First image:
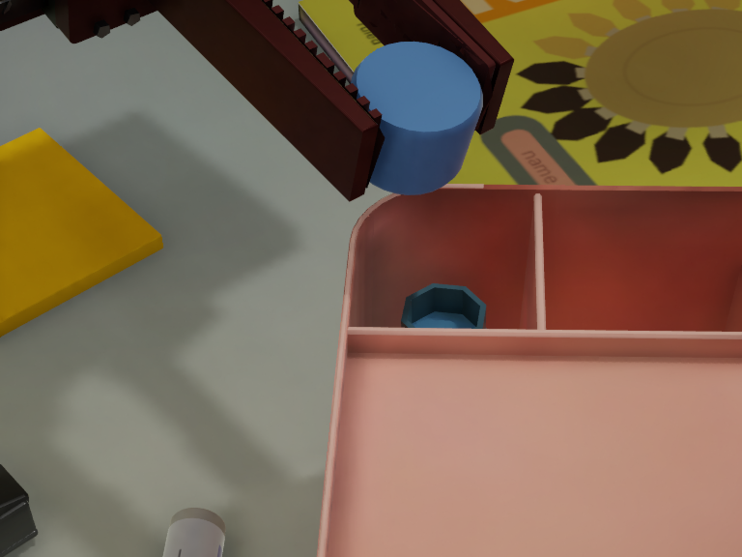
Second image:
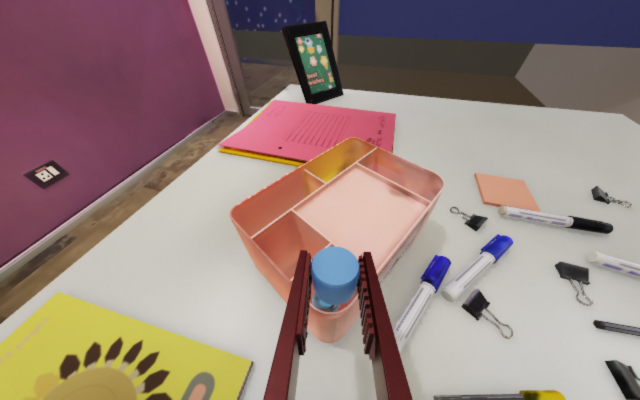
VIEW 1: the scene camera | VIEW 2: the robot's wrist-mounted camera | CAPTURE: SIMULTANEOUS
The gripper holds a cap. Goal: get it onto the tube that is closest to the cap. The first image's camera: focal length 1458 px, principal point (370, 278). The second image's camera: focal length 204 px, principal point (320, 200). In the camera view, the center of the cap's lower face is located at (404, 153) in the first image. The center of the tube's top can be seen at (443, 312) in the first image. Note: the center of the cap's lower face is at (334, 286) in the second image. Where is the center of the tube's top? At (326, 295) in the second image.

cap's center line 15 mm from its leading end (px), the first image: (414, 105)
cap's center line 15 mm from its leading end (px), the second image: (335, 270)
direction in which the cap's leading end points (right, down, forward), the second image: [0.02, 0.82, 0.57]

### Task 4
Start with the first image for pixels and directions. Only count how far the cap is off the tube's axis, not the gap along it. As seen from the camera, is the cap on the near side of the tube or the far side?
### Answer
far

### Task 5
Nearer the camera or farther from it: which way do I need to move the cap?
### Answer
Nearer the camera.
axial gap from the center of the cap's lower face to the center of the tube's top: 44.8 mm

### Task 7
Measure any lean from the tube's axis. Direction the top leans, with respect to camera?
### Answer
Toward the camera.

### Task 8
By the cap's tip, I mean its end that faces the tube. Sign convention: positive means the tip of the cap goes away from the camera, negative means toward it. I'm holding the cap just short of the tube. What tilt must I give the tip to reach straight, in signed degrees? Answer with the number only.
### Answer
-9
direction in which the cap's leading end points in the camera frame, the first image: [-0.12, 0.60, 0.79]
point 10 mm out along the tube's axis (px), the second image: (327, 290)
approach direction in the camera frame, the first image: [0.02, 0.72, 0.69]
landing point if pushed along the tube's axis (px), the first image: (405, 299)
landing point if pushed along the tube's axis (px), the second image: (331, 307)
